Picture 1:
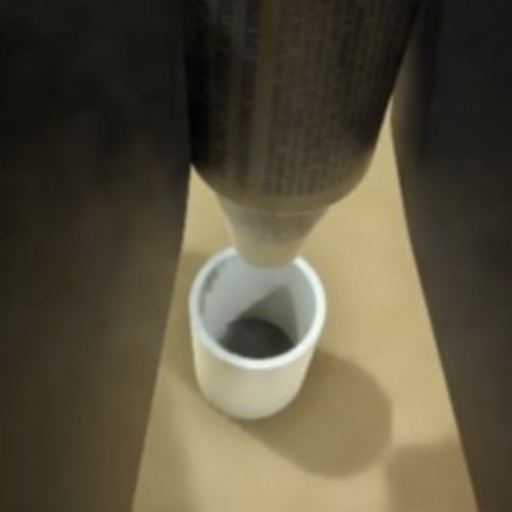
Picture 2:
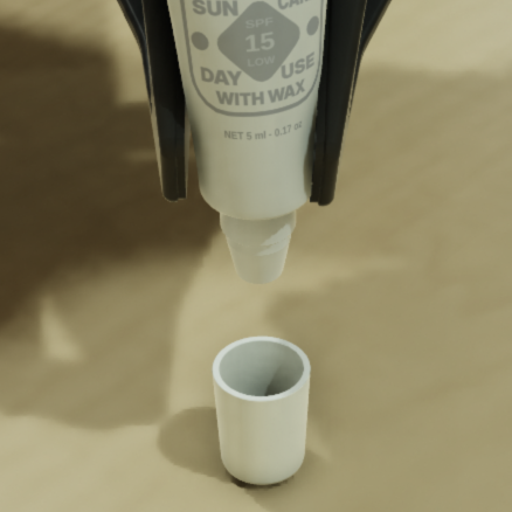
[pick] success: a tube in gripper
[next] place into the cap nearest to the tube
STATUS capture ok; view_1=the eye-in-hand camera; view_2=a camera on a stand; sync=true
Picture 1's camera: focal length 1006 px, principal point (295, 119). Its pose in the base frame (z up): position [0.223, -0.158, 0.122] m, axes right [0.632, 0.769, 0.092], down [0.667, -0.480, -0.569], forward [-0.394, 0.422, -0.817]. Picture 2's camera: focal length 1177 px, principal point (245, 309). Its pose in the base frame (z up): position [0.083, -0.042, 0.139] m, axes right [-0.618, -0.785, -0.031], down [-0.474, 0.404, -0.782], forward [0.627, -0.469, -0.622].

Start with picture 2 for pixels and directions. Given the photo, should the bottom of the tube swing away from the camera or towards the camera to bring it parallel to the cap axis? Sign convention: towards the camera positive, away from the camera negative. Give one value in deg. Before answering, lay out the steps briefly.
If it were straight, the tube would be seen about 53° from end-on
It's seen about 49° from end-on
Its back end leans 53 - 49 = 4° towards the camera, so its bottom points away from the camera
Final answer: 4
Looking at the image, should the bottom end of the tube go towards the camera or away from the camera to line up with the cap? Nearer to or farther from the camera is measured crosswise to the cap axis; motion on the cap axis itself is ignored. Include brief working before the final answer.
Picture 2: bottom at (259, 271), cap at (261, 367)
Picture 1: bottom at (267, 241), cap at (257, 303)
Let g be the gap along the axis, d the offset away from picture 2's camera, and s the offset to the right in picture 2
s ≈ 0.2 mm
In picture 2 it looks 14.0 mm out along the axis: 0.75 g + 0.66 d = 14.0
In picture 1 it looks 5.8 mm out along the axis: 0.42 g - 0.9 d - 0.13 s = 5.8
Solving: g = 17.3 mm, d = 1.6 mm
Final answer: towards
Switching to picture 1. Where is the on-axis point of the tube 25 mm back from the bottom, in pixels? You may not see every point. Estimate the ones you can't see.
(291, 62)
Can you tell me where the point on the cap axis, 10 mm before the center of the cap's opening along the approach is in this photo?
(264, 261)
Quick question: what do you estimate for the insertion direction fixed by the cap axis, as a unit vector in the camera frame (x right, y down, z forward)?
[-0.09, 0.57, 0.82]
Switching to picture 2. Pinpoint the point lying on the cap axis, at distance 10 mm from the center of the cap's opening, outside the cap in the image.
(259, 316)
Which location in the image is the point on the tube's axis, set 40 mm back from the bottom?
(250, 24)
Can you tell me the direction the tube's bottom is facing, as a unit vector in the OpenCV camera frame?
[0.04, 0.73, 0.69]
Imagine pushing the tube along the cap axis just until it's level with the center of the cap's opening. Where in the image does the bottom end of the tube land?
(262, 361)
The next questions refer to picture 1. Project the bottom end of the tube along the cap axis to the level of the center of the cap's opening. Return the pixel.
(256, 316)
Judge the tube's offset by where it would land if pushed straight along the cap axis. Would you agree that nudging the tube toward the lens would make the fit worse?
Yes
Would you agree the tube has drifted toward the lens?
Yes
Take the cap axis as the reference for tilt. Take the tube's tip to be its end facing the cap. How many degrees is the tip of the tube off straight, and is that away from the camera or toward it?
5°, toward the camera
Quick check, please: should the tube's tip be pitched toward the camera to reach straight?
No
